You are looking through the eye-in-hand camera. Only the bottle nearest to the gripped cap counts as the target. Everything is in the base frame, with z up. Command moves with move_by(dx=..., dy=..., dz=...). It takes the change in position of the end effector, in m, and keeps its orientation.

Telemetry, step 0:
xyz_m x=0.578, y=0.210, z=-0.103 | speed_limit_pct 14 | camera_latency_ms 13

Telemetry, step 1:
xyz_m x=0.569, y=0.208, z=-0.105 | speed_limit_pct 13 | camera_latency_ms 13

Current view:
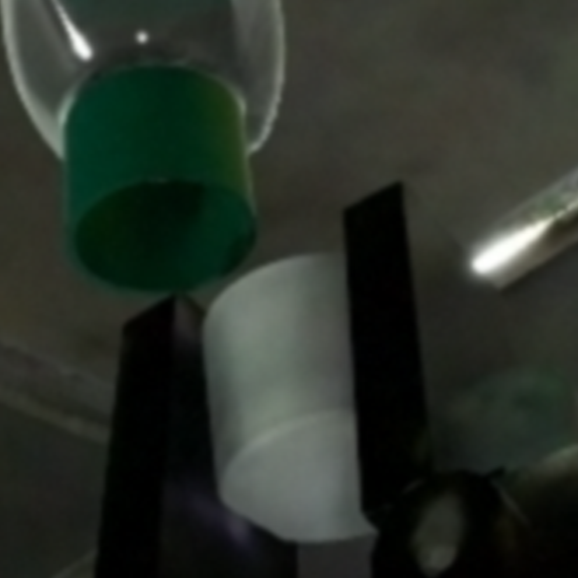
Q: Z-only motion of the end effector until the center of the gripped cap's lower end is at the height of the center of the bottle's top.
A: move_by(dx=0.000, dy=0.000, dz=-0.012)

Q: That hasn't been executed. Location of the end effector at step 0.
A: x=0.578, y=0.210, z=-0.103
